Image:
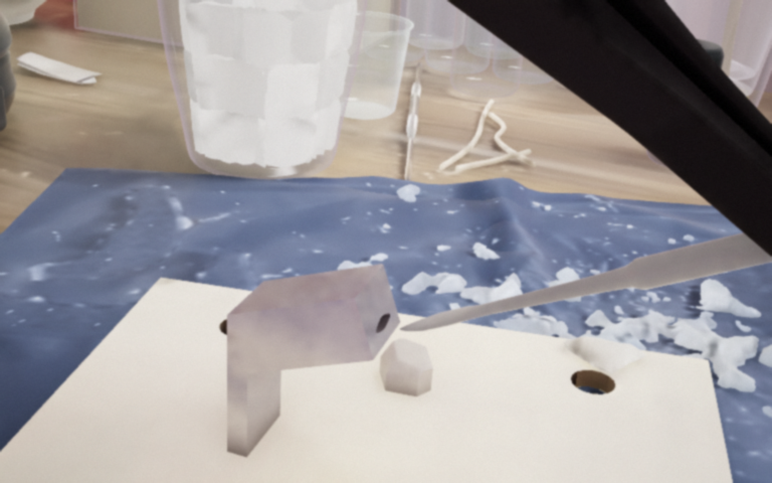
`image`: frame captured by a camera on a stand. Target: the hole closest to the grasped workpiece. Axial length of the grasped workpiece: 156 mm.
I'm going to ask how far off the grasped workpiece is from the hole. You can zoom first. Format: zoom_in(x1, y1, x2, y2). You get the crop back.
zoom_in(350, 270, 540, 460)
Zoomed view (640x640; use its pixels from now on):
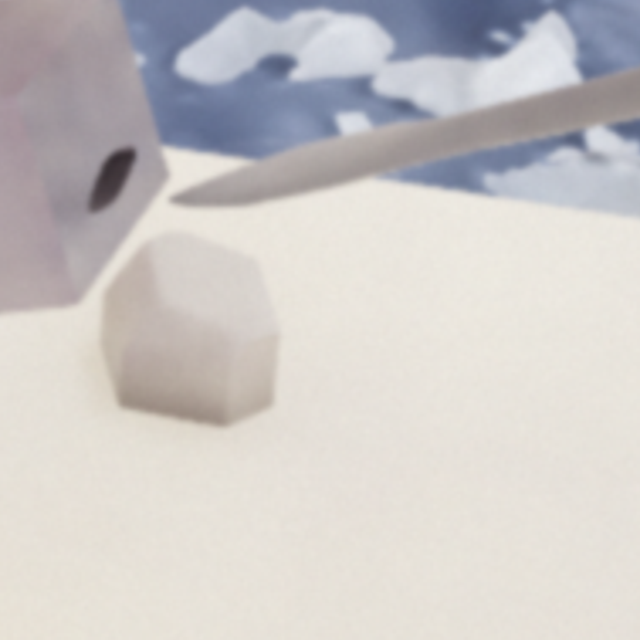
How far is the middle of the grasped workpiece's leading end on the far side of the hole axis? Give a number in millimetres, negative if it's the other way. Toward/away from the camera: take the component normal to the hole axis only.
+0.6
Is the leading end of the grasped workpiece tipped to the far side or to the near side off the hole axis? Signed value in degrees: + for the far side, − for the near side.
+12.7
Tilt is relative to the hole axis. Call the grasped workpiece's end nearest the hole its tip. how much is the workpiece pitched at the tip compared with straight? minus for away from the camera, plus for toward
-12.7°
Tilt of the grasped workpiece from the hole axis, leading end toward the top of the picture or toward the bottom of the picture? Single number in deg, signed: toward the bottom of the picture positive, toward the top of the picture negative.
+4.6
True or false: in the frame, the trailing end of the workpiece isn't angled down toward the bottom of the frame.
True
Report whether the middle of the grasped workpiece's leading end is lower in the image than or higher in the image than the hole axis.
lower
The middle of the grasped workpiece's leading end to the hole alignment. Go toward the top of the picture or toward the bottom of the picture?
up
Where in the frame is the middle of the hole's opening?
(112, 178)
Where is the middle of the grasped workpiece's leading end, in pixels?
(169, 199)
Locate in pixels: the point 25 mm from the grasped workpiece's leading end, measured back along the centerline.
(539, 118)
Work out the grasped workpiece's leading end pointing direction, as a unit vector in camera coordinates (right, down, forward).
[-0.78, 0.22, 0.58]
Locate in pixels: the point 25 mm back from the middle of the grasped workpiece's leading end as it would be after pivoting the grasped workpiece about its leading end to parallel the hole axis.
(585, 150)
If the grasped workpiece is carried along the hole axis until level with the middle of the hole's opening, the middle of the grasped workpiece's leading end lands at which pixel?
(120, 205)
